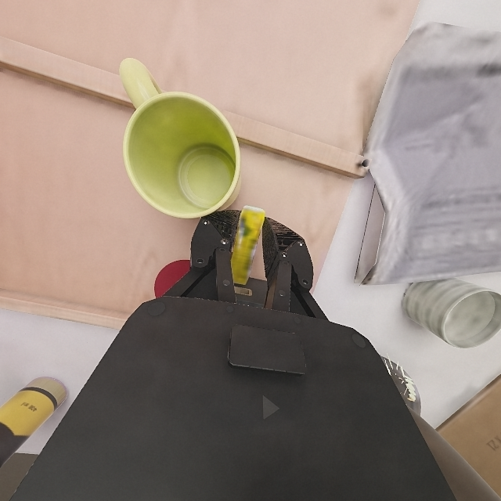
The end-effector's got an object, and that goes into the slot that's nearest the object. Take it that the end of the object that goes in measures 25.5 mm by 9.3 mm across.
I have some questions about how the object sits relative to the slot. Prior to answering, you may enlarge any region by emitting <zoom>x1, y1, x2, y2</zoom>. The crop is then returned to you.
<zoom>180, 200, 300, 320</zoom>
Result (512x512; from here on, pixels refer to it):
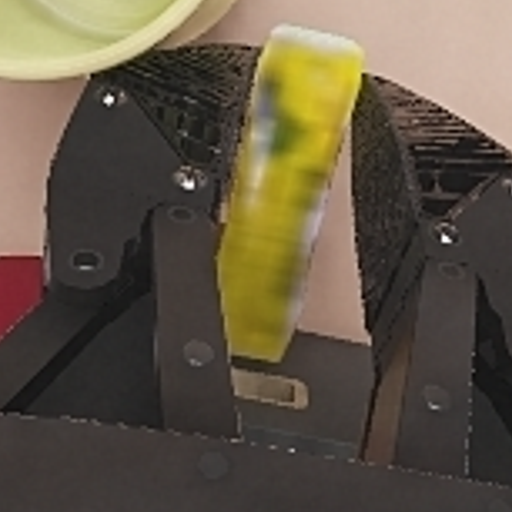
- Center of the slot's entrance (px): x=241, y=382
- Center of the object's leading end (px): x=243, y=348
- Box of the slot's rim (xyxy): [185, 361, 295, 404]
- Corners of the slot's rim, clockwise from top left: x=190, y=361, x=294, y=382, x=295, y=404, x=185, y=383
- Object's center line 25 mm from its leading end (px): x=260, y=277
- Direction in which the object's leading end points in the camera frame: [-0.22, 0.85, 0.47]
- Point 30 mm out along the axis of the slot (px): x=266, y=278
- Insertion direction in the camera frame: [-0.23, 0.95, 0.23]
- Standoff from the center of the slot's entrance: 0.003 m
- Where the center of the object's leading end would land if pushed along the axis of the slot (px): x=240, y=359

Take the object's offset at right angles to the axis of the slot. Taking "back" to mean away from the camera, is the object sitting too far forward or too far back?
too far back

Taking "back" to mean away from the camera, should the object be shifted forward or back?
forward

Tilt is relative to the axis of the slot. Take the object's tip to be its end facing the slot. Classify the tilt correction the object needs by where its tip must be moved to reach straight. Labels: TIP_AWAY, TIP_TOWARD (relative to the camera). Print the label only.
TIP_TOWARD

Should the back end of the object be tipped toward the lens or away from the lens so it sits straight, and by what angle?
Away from the lens, 15°

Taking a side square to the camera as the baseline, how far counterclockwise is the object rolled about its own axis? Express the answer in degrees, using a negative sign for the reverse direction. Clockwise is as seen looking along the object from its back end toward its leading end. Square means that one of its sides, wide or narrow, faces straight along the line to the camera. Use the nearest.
4
